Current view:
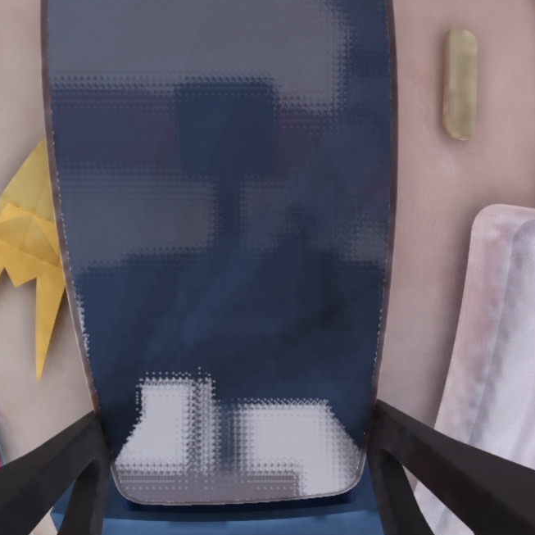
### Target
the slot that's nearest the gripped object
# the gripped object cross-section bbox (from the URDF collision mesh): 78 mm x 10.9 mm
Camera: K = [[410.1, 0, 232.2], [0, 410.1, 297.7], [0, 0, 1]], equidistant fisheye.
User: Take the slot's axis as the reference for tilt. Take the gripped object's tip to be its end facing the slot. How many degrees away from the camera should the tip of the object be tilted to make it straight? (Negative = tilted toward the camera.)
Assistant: -4°
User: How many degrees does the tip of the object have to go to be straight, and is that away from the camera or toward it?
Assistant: 4°, toward the camera
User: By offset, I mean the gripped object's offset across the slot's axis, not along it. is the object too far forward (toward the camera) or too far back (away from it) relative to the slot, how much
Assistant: too far forward, 2.1 mm
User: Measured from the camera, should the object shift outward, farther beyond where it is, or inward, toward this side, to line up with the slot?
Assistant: Outward
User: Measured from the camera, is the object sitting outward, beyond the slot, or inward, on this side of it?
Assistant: Inward
